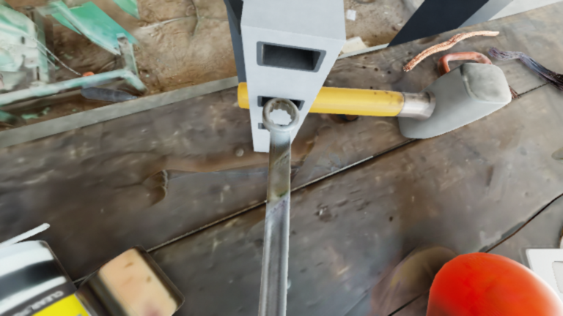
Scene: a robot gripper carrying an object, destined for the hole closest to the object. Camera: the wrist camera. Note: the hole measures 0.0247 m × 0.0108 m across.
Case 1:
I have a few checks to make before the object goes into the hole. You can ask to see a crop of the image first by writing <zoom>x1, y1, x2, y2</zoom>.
<zoom>200, 60, 370, 230</zoom>
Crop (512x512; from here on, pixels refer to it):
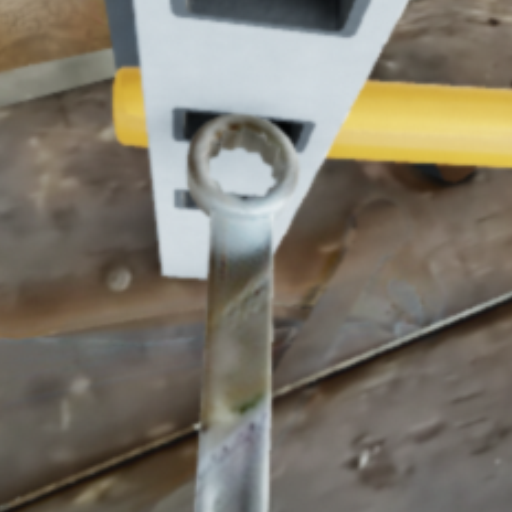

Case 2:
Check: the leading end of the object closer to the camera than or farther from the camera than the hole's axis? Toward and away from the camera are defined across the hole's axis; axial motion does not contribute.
Closer

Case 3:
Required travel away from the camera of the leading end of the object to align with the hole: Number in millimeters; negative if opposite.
3.5

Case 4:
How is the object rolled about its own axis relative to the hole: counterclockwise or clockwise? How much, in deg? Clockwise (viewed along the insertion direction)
Clockwise, 1°

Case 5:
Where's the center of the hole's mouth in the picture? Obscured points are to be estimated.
(242,131)

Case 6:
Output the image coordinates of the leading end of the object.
(242,123)

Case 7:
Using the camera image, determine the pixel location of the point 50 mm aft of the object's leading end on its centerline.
(229,366)

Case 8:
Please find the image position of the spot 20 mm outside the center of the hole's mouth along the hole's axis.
(238,219)

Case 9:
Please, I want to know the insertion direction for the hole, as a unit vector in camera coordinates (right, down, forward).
[0.04, -0.97, 0.26]

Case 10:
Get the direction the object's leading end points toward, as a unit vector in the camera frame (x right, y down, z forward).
[0.05, -0.96, 0.28]

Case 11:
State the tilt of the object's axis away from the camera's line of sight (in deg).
56°

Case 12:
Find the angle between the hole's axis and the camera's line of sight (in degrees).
58°

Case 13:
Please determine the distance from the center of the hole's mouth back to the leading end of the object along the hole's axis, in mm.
0.3 mm

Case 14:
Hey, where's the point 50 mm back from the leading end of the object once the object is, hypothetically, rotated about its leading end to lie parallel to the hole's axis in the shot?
(232,367)
